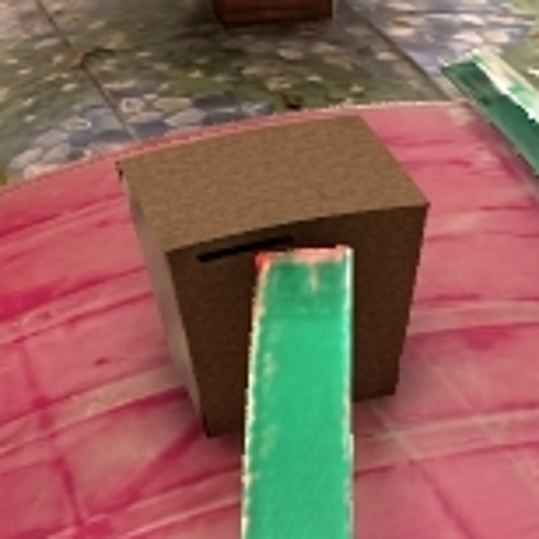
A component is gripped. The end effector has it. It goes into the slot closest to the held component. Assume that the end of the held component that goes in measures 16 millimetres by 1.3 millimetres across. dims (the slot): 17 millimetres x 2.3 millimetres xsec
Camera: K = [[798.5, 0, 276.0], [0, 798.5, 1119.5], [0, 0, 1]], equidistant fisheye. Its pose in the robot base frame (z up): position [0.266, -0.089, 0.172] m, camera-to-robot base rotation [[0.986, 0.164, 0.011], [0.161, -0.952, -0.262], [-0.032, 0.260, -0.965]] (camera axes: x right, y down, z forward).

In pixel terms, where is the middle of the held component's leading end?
(303, 251)
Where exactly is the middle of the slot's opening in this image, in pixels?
(245, 248)
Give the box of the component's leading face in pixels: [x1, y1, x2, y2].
[258, 247, 348, 257]
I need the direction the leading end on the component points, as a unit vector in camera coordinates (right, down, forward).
[0.00, -0.97, -0.24]
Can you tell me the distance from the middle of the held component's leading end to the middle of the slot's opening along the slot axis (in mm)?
4.9 mm
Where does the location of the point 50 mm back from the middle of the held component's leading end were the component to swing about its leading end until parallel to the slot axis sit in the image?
(414, 455)
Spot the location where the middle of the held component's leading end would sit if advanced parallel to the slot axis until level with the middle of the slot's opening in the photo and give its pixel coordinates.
(294, 236)
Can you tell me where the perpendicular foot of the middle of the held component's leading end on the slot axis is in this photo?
(254, 263)
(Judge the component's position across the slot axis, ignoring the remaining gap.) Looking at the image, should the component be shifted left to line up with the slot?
Yes
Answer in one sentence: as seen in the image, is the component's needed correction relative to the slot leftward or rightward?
Its needed correction is leftward.
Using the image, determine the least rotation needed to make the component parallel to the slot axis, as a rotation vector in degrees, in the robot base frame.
[1, 1, 18]
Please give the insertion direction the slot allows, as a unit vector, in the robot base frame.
[-0.46, 0.89, 0.00]
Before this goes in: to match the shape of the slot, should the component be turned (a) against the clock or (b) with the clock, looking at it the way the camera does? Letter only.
b
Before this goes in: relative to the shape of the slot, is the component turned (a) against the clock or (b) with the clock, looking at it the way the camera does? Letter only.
a
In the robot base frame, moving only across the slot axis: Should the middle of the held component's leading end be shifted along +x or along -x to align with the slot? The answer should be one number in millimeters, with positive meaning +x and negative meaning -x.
-7.6
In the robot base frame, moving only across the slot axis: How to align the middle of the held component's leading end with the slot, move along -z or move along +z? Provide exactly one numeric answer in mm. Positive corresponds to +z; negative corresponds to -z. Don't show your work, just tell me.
-0.6
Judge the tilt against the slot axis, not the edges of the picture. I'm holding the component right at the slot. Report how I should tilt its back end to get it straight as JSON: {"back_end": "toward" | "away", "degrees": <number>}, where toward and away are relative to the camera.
{"back_end": "away", "degrees": 7}
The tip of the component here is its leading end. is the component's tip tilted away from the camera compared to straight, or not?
yes
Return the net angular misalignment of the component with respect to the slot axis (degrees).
18 deg
